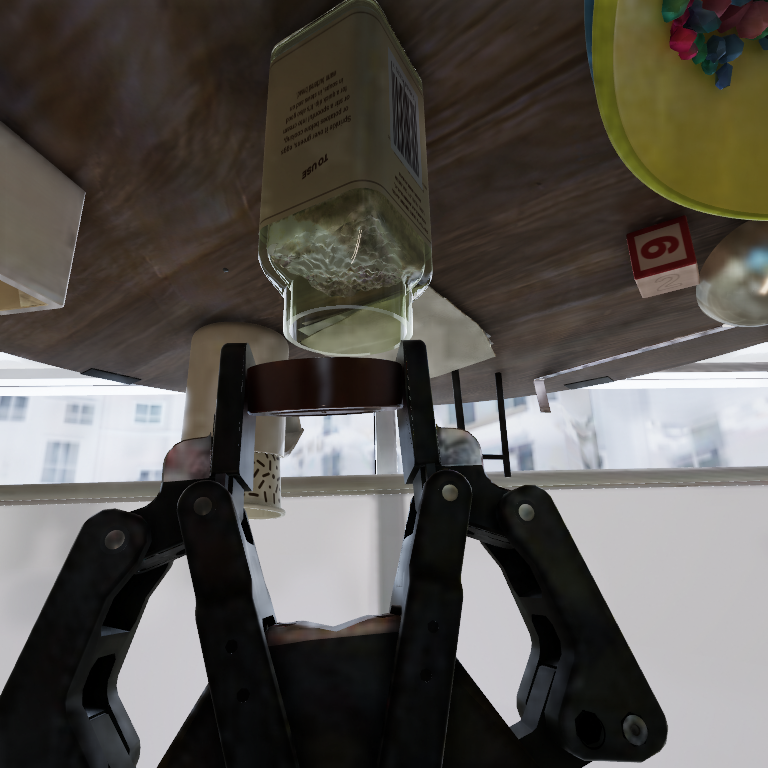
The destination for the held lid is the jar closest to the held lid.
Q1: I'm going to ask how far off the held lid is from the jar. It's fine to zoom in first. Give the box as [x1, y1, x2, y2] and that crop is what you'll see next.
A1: [140, 190, 460, 510]
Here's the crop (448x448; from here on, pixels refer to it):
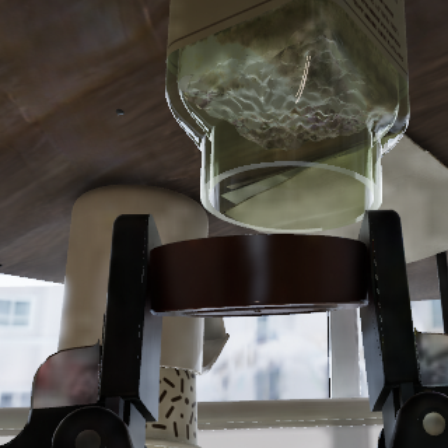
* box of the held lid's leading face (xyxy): [148, 233, 366, 263]
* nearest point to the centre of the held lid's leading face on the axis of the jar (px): [292, 251]

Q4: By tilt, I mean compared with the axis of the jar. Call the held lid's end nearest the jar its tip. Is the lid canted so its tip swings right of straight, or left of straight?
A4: Left

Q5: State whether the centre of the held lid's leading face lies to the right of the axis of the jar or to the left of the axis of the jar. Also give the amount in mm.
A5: 7 mm left
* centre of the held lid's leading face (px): [259, 251]
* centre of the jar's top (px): [292, 201]
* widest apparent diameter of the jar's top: 182 px
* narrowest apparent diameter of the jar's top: 71 px
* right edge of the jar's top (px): [381, 203]

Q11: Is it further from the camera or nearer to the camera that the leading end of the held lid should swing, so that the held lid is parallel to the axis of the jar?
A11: further

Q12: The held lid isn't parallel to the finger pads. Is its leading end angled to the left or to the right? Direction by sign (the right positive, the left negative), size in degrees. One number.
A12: -0.2
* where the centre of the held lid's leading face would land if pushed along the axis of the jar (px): [260, 201]
